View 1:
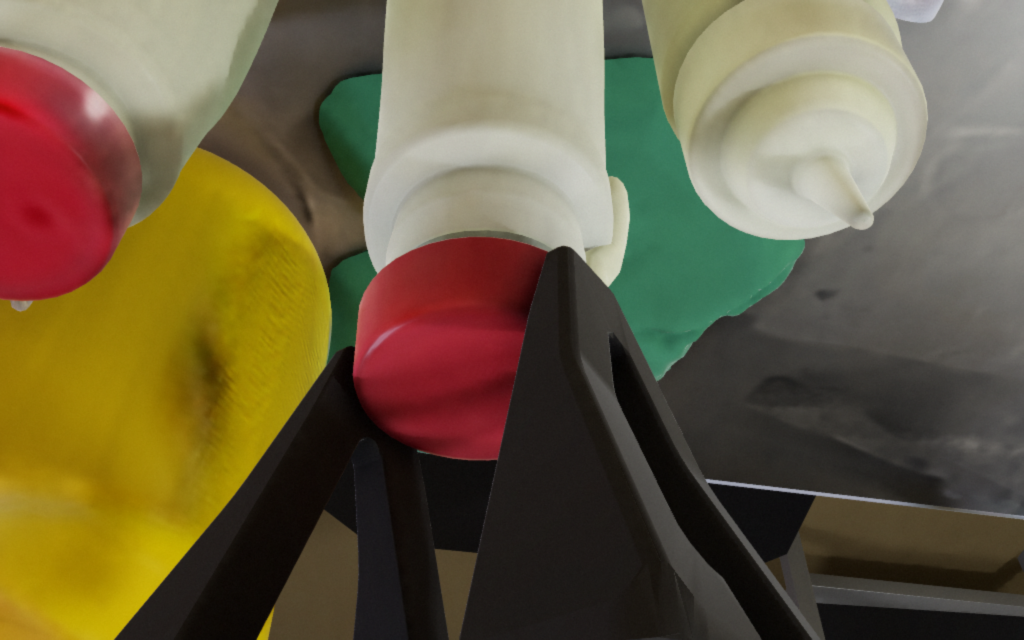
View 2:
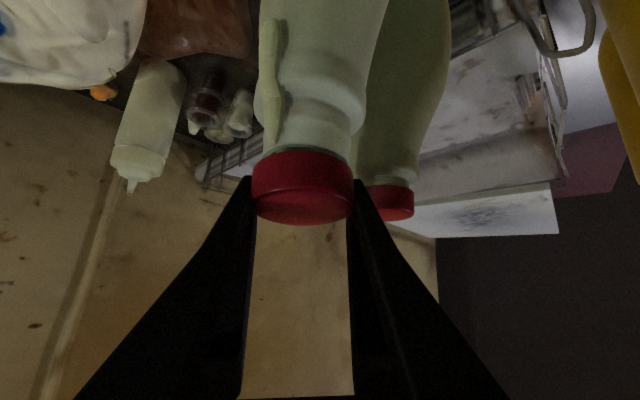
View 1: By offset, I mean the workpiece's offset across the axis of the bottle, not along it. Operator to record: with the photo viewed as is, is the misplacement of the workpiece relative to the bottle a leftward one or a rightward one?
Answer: Leftward
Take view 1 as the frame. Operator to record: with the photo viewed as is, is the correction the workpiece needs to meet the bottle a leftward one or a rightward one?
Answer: Rightward
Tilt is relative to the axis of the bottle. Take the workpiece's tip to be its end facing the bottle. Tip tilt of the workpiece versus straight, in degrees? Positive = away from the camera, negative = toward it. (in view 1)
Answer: -7°
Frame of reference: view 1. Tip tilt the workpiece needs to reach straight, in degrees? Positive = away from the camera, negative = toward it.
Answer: +7°
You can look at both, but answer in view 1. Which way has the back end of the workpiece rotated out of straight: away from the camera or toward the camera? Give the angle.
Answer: Away from the camera, 7°
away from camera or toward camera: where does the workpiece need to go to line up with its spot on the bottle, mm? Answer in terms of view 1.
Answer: away from camera, 1.3 mm
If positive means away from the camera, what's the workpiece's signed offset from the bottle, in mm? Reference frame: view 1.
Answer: -1.3 mm
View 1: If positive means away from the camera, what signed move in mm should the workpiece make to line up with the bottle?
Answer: +1.3 mm
